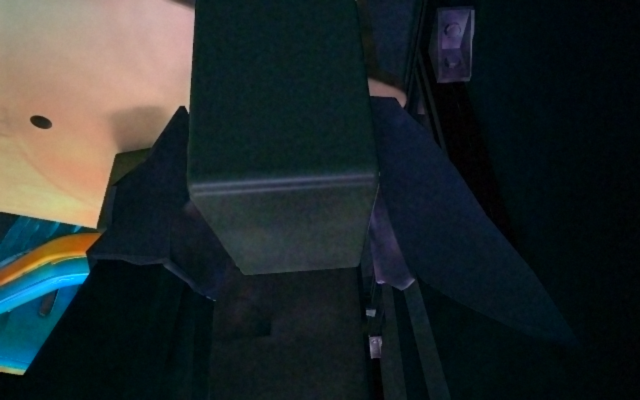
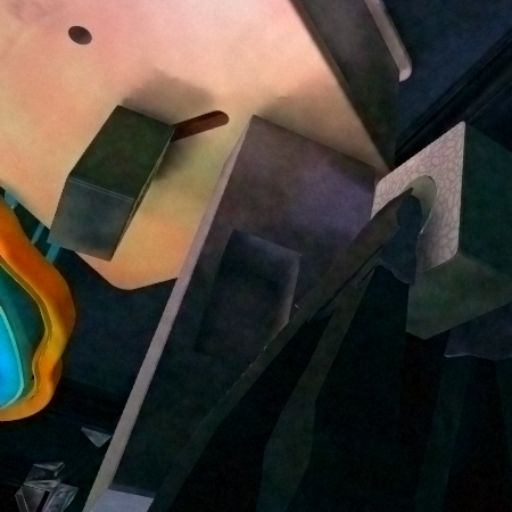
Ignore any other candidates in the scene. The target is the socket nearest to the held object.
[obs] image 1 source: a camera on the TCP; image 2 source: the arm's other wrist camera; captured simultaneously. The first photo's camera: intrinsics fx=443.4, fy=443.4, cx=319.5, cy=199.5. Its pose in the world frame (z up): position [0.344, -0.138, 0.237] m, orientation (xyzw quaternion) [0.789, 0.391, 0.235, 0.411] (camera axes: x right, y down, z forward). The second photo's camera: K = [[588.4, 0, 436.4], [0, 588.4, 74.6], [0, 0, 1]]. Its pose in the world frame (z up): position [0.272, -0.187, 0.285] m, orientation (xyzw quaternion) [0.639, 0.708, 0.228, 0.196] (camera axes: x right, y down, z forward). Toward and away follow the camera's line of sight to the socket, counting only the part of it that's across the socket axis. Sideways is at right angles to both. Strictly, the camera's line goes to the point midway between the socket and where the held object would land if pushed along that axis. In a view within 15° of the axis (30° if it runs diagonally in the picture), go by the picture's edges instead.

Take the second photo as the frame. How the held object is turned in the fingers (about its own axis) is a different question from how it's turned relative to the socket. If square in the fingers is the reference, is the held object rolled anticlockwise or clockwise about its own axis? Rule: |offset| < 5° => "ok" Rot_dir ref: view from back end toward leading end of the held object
ok

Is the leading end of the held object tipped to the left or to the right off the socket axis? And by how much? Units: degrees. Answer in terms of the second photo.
12° left

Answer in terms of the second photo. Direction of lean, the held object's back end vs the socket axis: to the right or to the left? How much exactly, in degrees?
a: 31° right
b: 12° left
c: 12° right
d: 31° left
c

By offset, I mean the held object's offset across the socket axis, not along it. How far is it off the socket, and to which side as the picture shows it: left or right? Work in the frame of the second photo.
23.8 mm to the right

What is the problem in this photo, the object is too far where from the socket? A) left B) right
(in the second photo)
B

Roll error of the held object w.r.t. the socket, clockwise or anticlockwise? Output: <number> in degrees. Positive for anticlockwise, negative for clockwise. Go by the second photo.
0

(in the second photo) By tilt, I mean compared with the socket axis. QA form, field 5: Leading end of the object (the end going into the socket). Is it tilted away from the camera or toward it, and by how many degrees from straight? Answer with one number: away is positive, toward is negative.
5°

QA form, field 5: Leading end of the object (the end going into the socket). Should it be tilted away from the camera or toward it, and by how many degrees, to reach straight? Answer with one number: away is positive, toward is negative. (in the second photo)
-5°
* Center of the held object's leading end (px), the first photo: [296, 182]
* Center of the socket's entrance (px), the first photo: [232, 269]
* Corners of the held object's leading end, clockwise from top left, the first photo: [243, 108], [340, 102], [358, 268], [243, 277]
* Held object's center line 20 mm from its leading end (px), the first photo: [288, 126]
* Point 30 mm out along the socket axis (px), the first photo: [186, 213]
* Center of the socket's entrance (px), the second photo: [252, 296]
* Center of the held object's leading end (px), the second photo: [398, 257]
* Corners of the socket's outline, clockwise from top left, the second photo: [232, 228], [302, 253], [276, 375], [189, 350]
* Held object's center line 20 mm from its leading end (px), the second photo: [447, 228]
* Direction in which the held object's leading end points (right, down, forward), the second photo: [-0.64, 0.53, 0.56]
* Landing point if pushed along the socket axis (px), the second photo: [335, 325]
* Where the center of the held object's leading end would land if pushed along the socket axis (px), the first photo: [325, 259]
